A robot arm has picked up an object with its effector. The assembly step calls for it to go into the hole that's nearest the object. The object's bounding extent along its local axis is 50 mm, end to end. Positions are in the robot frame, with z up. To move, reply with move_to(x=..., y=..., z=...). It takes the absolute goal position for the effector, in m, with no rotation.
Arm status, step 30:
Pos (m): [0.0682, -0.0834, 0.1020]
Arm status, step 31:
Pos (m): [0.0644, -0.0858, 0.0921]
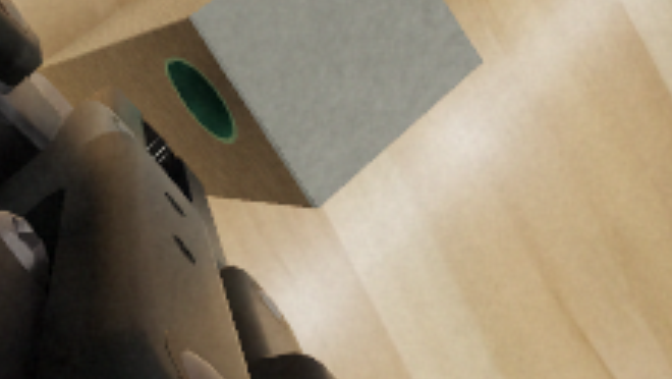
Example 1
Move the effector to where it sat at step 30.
move_to(x=0.0682, y=-0.0834, z=0.1020)
